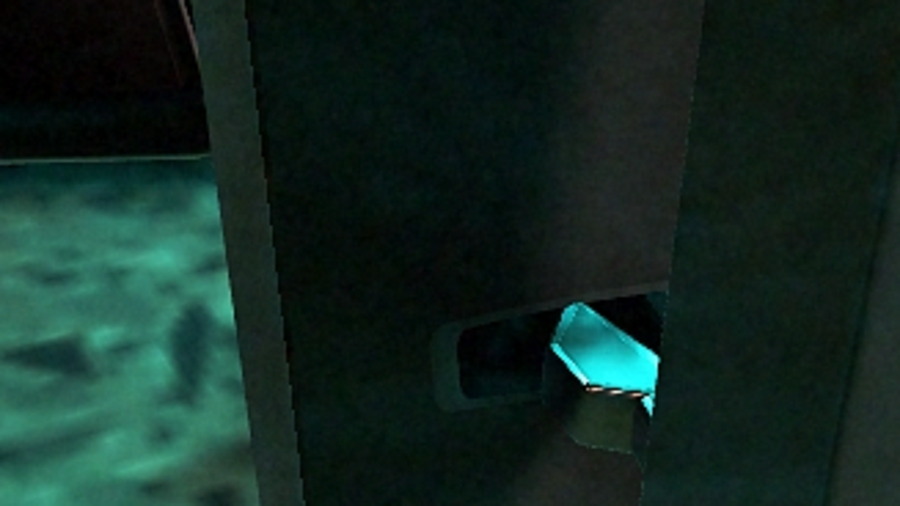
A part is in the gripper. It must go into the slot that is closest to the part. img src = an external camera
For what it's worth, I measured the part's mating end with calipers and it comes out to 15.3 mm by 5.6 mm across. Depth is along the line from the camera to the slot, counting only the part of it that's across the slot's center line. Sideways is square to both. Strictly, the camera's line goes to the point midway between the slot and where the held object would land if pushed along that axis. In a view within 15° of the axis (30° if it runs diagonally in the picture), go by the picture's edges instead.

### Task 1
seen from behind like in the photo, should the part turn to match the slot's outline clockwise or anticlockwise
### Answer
anticlockwise
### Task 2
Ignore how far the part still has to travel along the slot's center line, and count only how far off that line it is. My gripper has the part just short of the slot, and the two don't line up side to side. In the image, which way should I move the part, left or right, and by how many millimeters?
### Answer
Left, 4.0 mm
